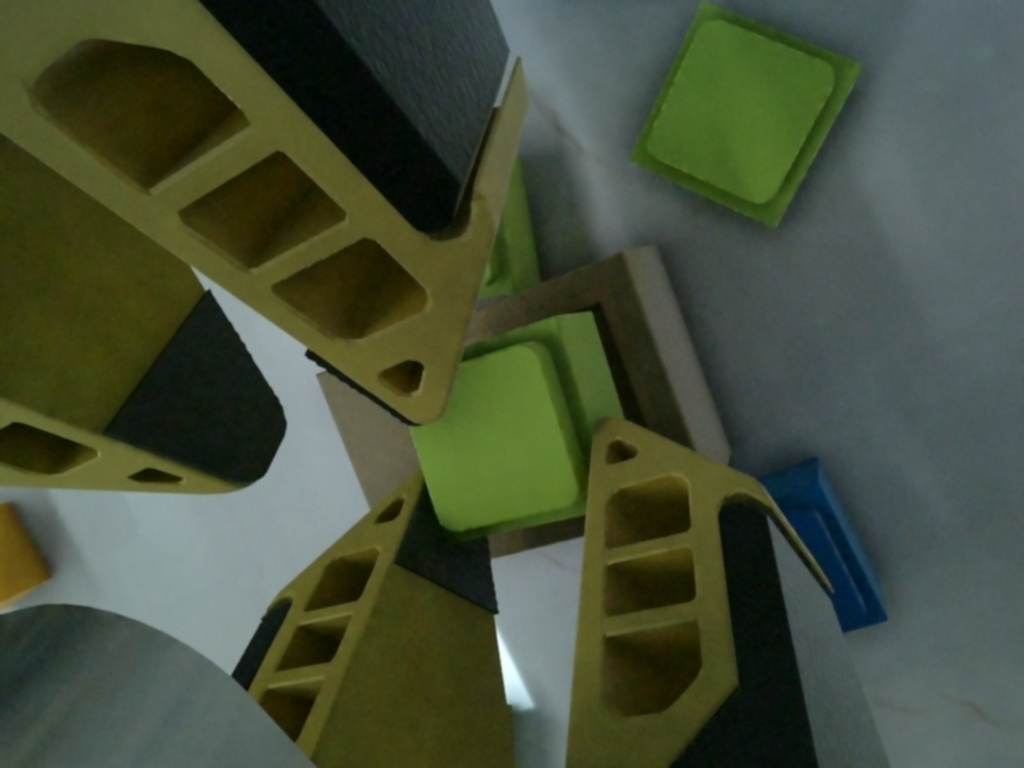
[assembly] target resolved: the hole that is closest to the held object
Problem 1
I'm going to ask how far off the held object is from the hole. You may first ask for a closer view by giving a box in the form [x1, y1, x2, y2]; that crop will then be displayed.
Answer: [380, 250, 740, 610]
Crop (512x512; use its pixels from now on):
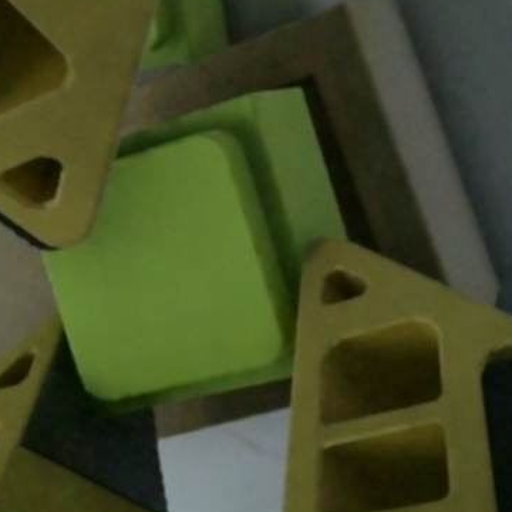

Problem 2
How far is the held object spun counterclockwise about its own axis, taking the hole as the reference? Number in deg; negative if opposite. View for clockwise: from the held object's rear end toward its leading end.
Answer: -2

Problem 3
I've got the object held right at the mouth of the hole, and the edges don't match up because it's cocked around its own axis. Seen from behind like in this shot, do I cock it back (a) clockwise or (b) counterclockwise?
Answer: b

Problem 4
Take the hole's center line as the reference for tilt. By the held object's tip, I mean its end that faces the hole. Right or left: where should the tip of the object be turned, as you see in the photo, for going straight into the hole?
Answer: left

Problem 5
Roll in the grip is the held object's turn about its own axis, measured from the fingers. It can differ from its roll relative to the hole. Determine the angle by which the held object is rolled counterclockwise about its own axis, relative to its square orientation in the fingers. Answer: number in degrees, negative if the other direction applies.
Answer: -1

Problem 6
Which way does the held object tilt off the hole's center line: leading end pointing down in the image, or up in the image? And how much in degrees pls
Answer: down, 4 deg

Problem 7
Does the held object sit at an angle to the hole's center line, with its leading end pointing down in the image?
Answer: yes

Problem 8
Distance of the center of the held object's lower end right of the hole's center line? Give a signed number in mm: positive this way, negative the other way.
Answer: 0
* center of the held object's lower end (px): [227, 237]
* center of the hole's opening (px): [248, 220]
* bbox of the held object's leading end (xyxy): [91, 86, 375, 375]
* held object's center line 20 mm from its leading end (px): [164, 266]
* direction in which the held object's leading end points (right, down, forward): [0.40, -0.13, 0.91]
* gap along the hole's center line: 10 mm
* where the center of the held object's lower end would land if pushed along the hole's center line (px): [249, 220]
